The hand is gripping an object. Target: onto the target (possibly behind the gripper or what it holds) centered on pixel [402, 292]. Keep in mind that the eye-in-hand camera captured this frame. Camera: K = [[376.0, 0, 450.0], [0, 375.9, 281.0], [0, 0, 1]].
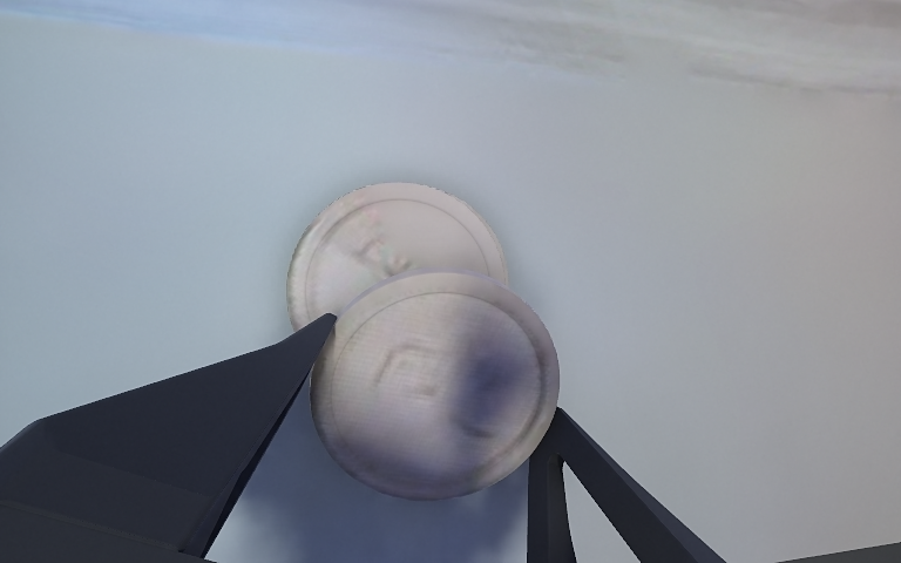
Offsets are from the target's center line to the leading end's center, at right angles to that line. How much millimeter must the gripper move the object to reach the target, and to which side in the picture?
10.4 mm to the left
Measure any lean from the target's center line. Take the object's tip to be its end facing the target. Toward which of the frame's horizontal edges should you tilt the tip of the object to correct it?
Toward the bottom edge
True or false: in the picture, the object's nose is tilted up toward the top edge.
True
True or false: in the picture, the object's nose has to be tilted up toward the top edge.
False
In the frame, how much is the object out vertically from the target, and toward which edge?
29.2 mm, toward the bottom edge
